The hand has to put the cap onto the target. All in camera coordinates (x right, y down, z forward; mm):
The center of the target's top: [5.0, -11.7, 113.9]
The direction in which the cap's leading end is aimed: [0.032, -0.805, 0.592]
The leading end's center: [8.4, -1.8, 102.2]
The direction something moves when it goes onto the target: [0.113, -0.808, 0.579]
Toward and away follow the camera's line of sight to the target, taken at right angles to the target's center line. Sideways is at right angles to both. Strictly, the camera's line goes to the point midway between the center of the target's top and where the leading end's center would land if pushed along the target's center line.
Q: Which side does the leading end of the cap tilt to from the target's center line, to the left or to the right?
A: left

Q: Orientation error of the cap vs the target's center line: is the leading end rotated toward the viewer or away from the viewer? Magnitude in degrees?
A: away, 1°

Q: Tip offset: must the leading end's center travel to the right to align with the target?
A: no

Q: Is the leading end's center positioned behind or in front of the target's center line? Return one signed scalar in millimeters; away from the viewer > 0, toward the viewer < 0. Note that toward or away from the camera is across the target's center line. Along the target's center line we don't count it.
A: -3.8
